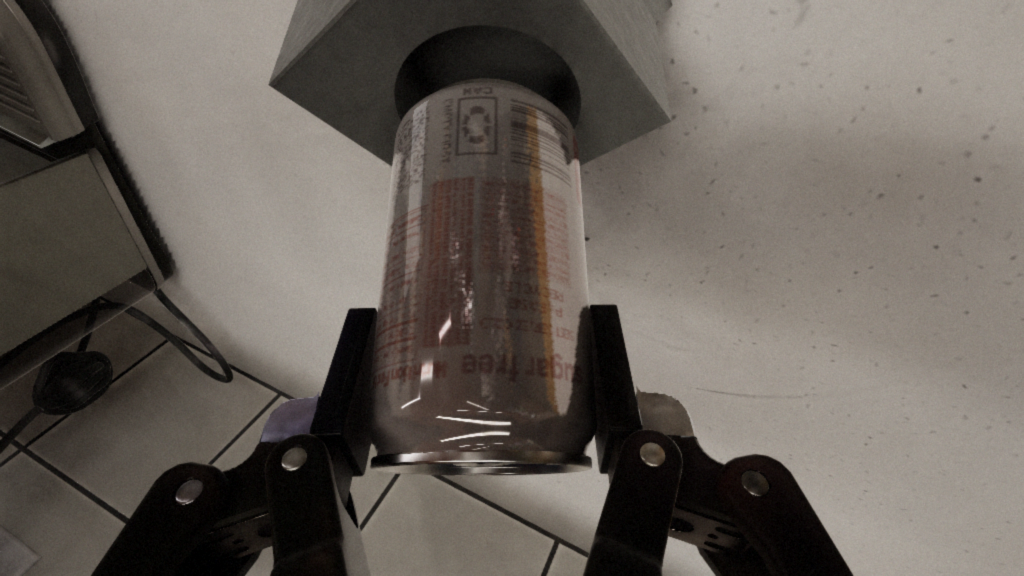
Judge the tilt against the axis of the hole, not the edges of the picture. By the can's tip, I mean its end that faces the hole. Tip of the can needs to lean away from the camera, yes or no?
Yes

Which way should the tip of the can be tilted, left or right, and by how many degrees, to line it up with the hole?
Right, 2 degrees

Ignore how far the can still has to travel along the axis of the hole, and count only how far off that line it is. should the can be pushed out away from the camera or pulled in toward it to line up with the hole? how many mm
pulled in toward the camera, 6.7 mm

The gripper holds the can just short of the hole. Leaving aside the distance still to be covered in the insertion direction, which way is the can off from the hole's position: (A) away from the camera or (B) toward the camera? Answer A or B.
A

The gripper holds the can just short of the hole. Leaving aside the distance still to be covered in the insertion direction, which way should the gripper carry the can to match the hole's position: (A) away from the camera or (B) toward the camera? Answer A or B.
B
